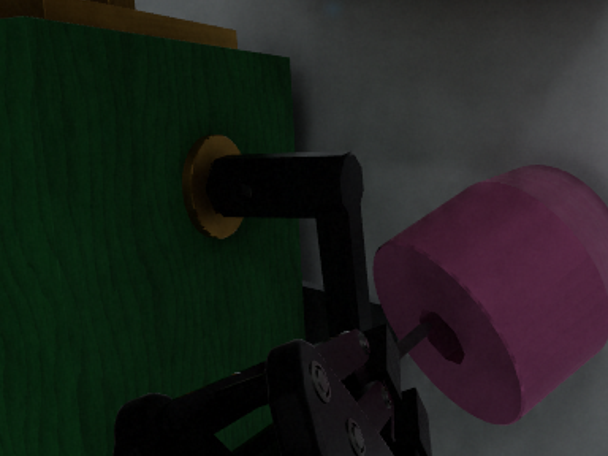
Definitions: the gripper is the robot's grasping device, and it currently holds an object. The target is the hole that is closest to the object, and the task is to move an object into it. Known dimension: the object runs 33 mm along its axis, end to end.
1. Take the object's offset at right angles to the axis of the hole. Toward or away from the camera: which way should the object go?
Away from the camera
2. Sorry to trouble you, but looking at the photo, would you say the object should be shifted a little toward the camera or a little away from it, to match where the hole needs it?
away
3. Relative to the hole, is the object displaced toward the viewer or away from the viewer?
Toward the viewer
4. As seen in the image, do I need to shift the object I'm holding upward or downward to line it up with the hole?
downward
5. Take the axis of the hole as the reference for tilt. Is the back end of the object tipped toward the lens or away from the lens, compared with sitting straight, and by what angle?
Toward the lens, 9°
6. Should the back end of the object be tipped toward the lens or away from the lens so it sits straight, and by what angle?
Away from the lens, 9°
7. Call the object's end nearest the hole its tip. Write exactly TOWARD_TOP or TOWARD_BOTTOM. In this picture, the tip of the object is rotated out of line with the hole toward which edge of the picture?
TOWARD_TOP
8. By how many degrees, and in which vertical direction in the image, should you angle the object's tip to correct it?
4° down
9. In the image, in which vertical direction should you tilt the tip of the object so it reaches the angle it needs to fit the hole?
Down
